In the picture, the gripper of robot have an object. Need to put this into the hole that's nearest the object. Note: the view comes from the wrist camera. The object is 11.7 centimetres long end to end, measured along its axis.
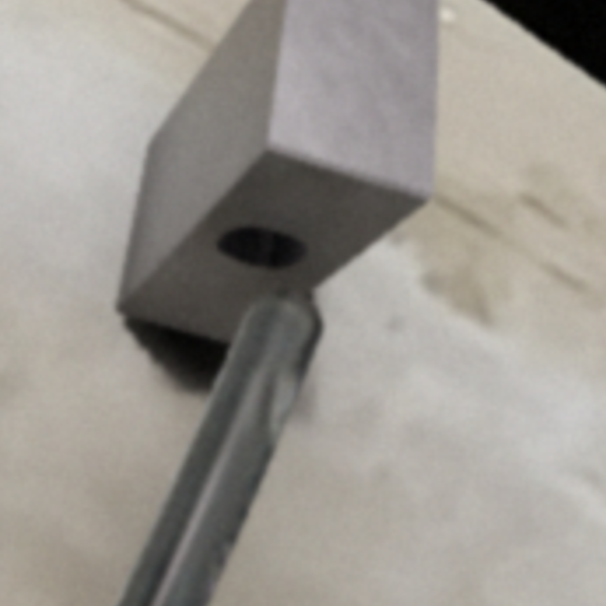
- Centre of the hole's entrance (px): [262, 248]
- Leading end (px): [293, 302]
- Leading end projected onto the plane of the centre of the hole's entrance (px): [297, 269]

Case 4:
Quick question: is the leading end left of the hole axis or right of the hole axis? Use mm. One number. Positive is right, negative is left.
4.4

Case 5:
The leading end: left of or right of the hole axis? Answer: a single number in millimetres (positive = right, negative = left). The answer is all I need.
4.4

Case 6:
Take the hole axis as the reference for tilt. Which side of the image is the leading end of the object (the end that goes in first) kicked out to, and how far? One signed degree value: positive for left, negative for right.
-14°

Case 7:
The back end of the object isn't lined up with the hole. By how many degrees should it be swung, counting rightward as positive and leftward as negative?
+14°

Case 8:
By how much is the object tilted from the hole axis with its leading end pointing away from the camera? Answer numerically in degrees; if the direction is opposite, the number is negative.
1

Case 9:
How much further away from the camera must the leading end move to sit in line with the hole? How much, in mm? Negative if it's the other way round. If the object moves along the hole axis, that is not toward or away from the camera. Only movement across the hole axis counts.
-4.6

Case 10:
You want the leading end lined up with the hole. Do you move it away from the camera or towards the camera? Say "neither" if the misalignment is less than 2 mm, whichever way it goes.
Towards
